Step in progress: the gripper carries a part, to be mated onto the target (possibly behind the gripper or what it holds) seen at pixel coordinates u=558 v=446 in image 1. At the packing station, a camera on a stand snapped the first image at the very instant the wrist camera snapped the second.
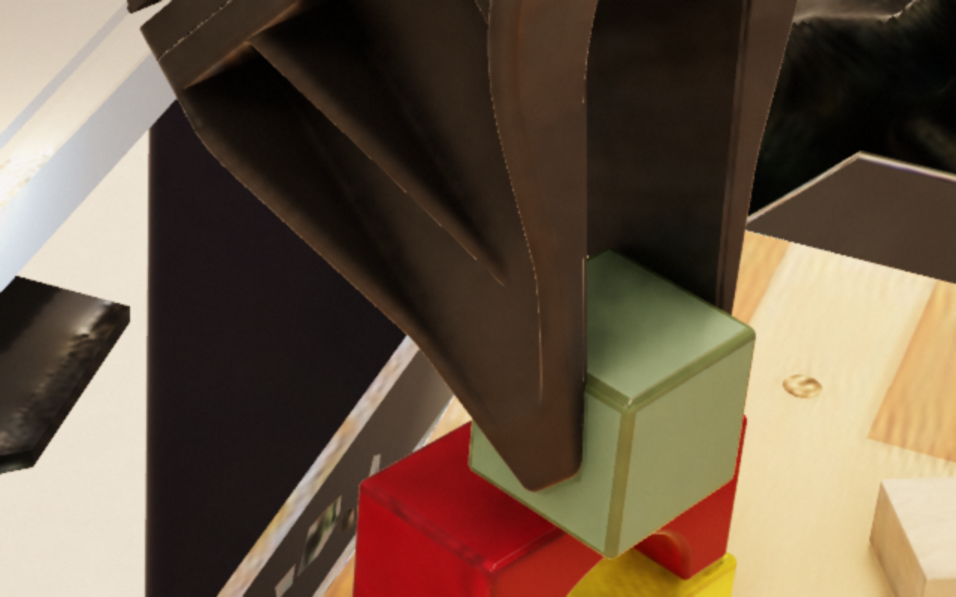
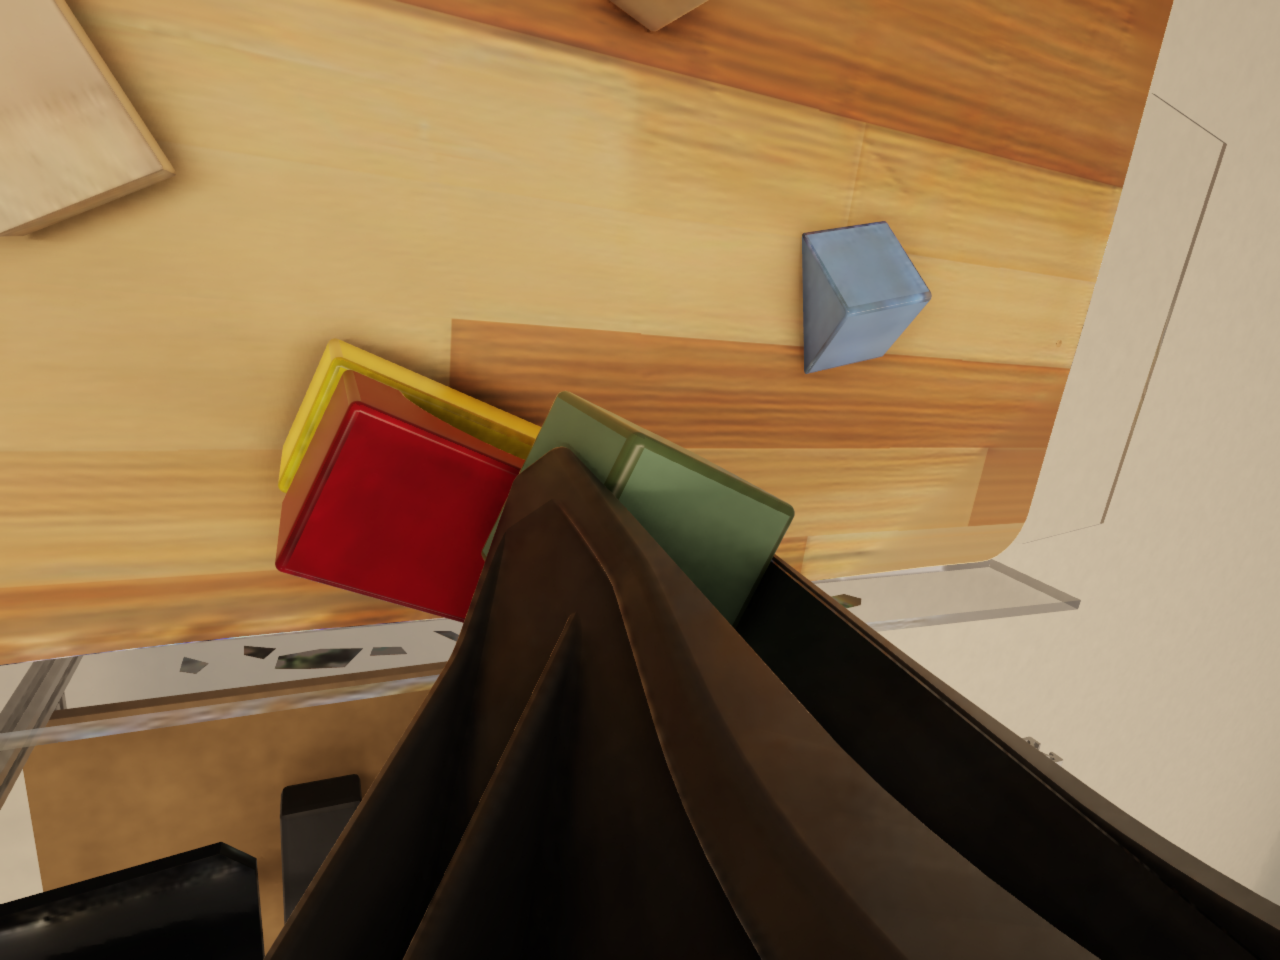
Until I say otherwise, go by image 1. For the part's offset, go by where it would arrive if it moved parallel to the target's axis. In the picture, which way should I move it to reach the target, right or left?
left
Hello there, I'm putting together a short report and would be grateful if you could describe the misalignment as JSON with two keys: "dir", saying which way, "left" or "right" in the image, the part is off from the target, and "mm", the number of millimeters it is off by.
{"dir": "right", "mm": 6.9}
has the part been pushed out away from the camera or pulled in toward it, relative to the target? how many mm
pulled in toward the camera, 16.6 mm
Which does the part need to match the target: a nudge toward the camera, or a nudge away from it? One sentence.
It needs a nudge away from the camera.
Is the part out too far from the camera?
No
